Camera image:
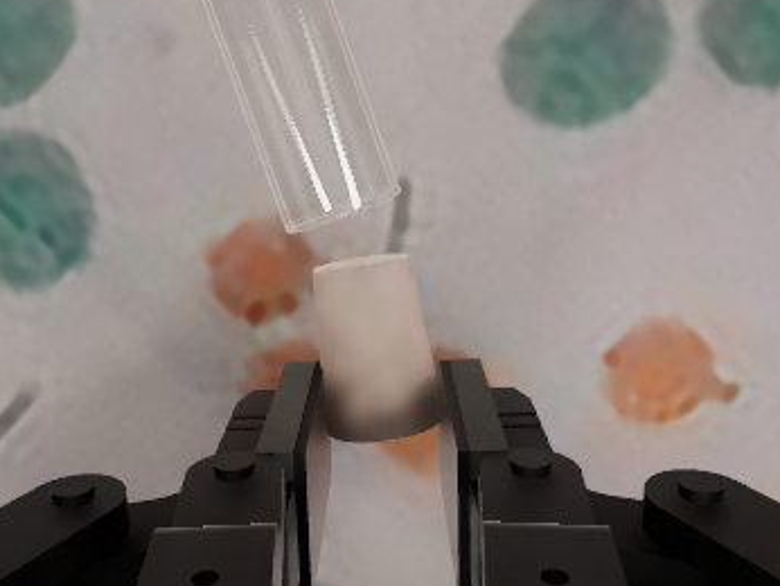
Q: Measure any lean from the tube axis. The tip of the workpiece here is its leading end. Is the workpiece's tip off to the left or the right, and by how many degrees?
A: The right, 11°
